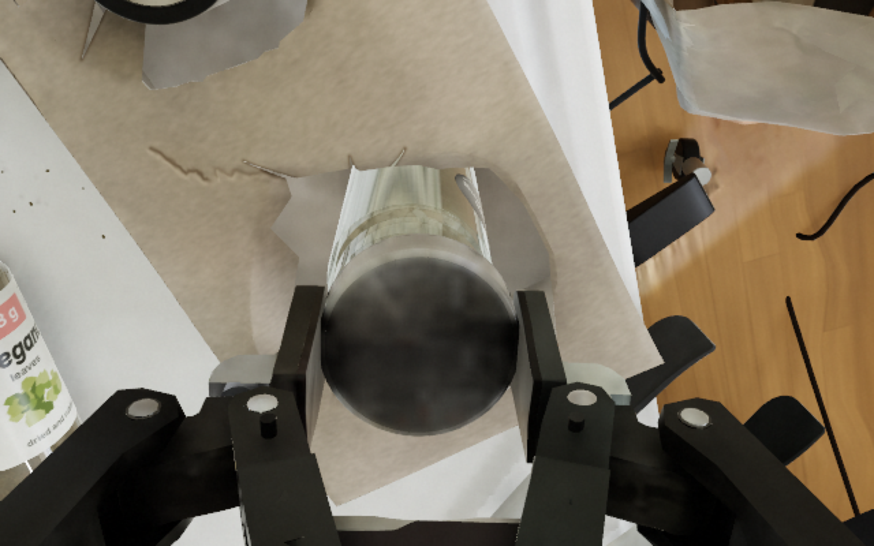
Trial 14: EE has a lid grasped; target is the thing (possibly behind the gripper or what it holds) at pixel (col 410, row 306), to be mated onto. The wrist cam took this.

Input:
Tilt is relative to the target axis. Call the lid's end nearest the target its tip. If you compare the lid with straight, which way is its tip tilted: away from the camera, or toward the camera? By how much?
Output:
Away from the camera, 7 degrees
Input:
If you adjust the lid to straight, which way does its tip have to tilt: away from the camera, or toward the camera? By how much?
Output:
Toward the camera, 7 degrees
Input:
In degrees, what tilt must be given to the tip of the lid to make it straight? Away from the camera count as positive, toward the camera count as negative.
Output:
-7°
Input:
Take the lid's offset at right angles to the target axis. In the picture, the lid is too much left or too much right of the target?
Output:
Too much right
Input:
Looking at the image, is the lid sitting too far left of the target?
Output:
No
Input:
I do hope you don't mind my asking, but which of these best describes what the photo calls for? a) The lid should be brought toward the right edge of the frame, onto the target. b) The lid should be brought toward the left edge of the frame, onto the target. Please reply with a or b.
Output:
b
